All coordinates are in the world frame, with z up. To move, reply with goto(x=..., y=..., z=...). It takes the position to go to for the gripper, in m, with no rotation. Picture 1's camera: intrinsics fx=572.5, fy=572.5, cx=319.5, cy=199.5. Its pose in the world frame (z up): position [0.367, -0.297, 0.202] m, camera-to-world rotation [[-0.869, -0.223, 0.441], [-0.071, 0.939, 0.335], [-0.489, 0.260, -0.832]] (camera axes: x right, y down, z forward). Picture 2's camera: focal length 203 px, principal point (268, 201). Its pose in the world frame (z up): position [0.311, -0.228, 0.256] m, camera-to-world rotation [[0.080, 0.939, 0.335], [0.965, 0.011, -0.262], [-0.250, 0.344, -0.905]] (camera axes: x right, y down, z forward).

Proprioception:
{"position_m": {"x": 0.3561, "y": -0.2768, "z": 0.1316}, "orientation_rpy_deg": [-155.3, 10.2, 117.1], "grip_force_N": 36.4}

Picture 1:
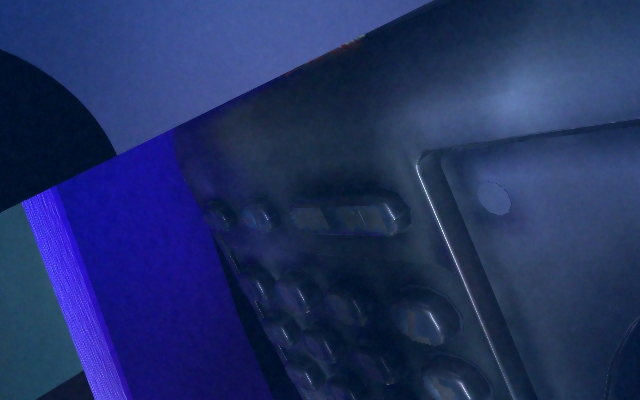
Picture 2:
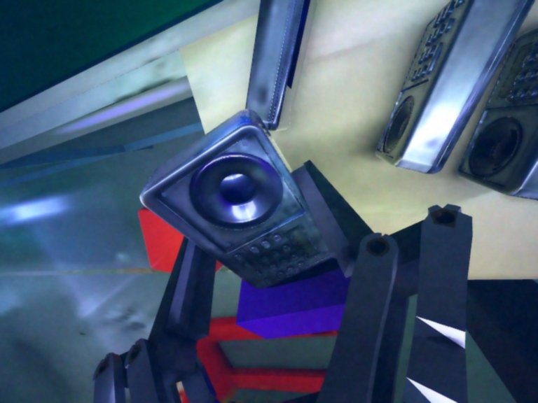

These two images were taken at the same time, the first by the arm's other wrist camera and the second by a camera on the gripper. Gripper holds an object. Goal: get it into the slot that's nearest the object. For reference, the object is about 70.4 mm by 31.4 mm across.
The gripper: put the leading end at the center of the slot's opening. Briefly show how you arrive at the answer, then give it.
Now at {"x": 0.3561, "y": -0.2768, "z": 0.1316}
Move by {"x": 0.0118, "y": -0.0005, "z": -0.0124}
x: 0.3561 + 0.0118 = 0.3679
y: -0.2768 - 0.0005 = -0.2773
z: 0.1316 - 0.0124 = 0.1192
Final answer: goto(x=0.3679, y=-0.2773, z=0.1192)

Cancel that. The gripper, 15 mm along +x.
goto(x=0.3711, y=-0.2768, z=0.1316)
